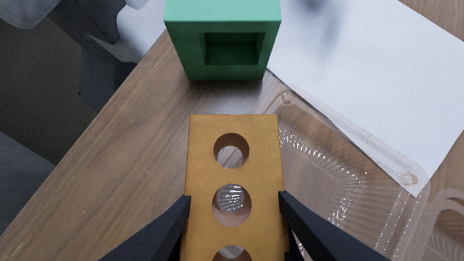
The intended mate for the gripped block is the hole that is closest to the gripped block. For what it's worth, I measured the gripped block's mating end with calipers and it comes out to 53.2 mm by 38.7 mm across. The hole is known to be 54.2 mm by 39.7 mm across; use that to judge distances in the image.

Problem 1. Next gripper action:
Move the gripped block 12.6 mm away from the camera. Then guide it straight in.
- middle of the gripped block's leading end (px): (232, 123)
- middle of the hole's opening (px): (231, 50)
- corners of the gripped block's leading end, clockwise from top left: (189, 113), (277, 113), (264, 131), (199, 131)
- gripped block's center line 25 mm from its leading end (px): (233, 159)
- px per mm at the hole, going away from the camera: 0.8
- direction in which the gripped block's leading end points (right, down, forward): [-0.01, -0.96, 0.29]
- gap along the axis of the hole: 74.5 mm
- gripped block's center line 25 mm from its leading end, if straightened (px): (233, 159)
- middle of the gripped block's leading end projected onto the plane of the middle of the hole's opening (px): (231, 39)
